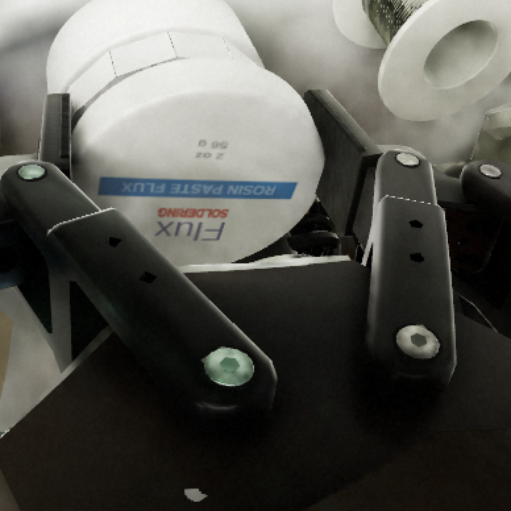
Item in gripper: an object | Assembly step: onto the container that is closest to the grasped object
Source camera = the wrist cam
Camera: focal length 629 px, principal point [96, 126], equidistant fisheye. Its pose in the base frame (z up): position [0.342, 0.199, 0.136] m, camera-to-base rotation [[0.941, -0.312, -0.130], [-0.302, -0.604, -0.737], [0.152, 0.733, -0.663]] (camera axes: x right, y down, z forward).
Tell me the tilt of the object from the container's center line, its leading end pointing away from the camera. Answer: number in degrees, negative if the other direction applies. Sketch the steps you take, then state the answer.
Leading end at [191, 158]
10 mm back along its center line: [197, 186]
If it were straight, that would be at [201, 189]
The difference has a component of 3.4 px toward the camera
At about 2.27 px/mm, that's 3.4 / 2.27 = 1.5 mm
Its rear end leans asin(1.5 / 10) = 9° that way, so its leading end points away from the camera
Answer: 9

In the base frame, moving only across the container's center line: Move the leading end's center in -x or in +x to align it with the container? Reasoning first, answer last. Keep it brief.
Move right ≈ -3.6 mm, along [1.00, -0.02, 0.00]
Move away from the camera ≈ 1.4 mm, along [-0.02, -1.00, 0.00]
x: -3.6 × 1.0 + 1.4 × -0.02 = -3.6 mm
Answer: -x

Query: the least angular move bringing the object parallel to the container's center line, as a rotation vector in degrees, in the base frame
[9, 4, 0]

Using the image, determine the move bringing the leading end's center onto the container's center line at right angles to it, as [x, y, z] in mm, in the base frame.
[-3.7, -1.4, 0.0]

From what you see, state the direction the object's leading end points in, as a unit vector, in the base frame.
[0.07, -0.15, -0.99]

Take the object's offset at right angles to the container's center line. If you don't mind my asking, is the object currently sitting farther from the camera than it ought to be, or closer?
closer

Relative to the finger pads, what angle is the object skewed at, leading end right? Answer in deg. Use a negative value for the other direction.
0

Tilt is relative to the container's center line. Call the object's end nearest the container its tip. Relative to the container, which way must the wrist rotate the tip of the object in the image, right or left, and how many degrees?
Left, 4 degrees

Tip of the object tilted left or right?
Right
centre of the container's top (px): [170, 138]
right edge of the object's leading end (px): [312, 126]
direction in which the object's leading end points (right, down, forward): [-0.04, -0.65, 0.76]
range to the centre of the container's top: 16.7 cm
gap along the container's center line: 9.5 mm
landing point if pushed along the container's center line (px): [182, 130]
